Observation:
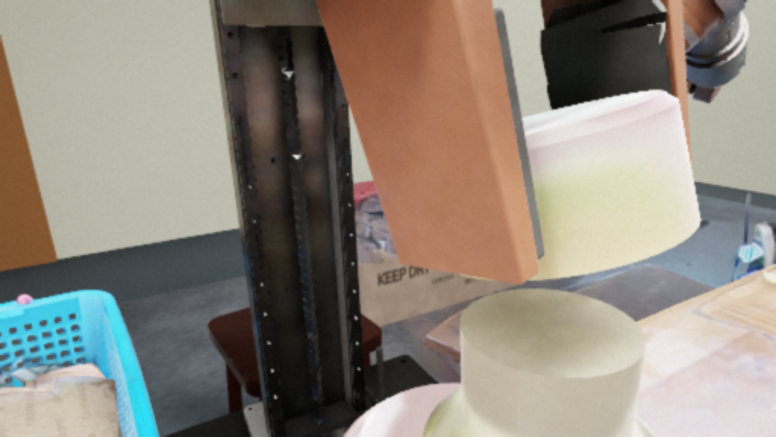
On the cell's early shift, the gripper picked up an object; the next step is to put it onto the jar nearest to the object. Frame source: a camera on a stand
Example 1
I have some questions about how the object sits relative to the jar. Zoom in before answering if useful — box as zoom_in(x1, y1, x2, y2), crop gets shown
zoom_in(340, 7, 770, 437)
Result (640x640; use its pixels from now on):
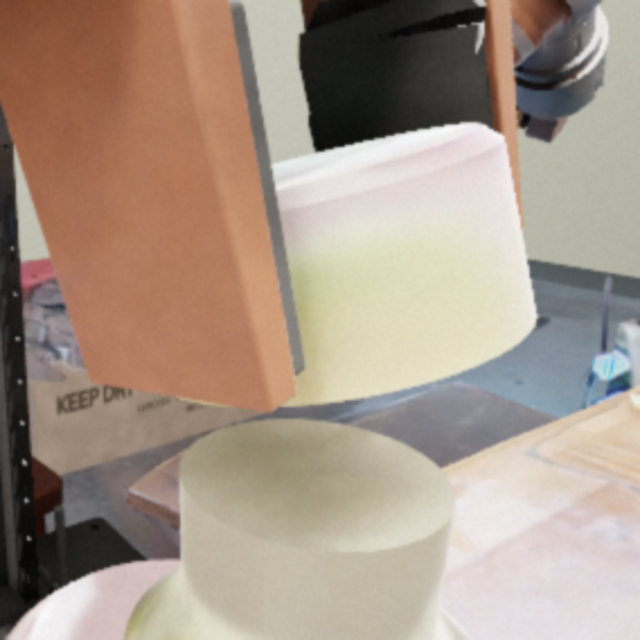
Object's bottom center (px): (324, 336)
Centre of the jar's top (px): (310, 474)
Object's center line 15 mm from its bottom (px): (301, 229)
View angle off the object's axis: 73°
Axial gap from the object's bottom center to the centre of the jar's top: 22 mm
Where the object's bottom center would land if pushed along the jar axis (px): (313, 480)
